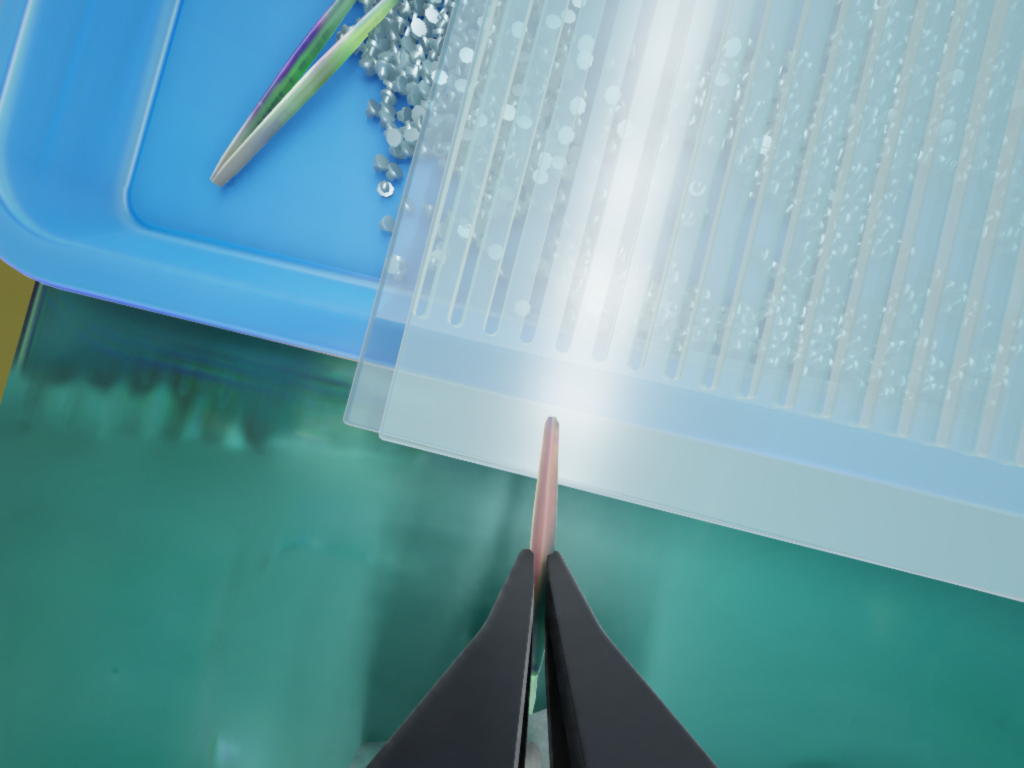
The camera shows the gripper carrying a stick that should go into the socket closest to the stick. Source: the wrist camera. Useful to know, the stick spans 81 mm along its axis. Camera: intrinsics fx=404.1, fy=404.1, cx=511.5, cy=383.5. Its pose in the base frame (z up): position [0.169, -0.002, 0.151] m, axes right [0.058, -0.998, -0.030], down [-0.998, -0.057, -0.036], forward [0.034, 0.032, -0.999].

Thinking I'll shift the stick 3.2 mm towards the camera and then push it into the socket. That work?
No. Tilt the stick's tail end 8 degrees towards the camera, pivoting on its leading end. Then make that move, and guide it straight in.
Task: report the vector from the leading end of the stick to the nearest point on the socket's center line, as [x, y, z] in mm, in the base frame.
[-1.0, 0.0, 3.0]
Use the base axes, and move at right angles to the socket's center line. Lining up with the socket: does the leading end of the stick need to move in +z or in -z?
+z
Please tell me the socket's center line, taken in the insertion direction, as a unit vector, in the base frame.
[-0.95, 0.00, -0.32]
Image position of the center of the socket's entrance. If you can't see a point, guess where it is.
(527, 757)
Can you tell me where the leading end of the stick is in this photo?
(530, 713)
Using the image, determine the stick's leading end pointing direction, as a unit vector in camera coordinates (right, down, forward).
[-0.06, 0.99, 0.16]
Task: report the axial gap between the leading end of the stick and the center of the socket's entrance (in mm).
11.6
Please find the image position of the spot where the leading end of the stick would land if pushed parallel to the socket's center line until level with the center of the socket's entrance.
(528, 743)
